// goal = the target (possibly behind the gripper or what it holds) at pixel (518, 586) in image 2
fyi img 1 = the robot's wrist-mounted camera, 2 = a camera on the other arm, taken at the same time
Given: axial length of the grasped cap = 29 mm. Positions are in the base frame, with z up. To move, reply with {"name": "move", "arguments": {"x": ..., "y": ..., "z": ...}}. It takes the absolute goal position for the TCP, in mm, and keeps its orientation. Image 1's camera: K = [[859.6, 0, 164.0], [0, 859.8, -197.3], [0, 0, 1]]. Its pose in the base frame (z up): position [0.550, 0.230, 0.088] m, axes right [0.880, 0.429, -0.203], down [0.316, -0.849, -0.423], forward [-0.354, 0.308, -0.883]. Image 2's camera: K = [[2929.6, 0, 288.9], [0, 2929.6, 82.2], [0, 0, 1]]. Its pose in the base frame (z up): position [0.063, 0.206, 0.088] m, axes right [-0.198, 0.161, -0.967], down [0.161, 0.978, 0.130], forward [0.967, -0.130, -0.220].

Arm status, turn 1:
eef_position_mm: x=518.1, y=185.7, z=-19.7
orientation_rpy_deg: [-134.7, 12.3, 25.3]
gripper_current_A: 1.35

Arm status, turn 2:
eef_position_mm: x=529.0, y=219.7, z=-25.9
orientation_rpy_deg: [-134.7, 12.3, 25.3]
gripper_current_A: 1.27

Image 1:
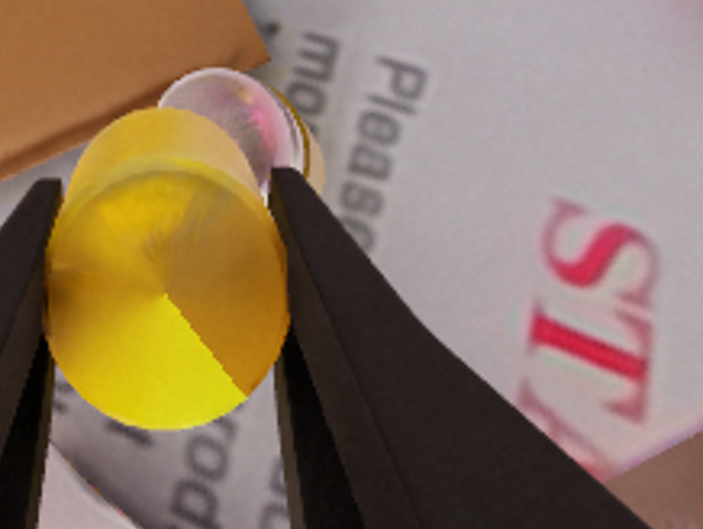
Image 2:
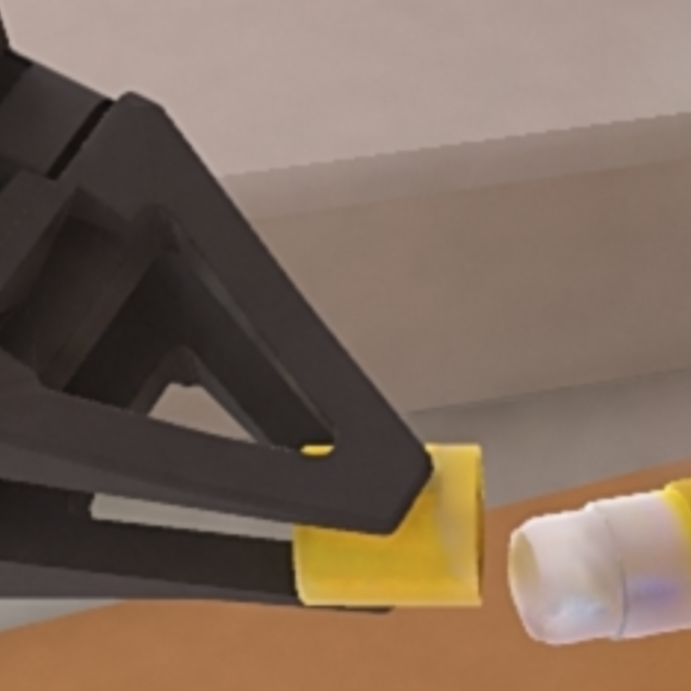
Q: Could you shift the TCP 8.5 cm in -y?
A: {"name": "move", "arguments": {"x": 529.0, "y": 134.7, "z": -25.9}}
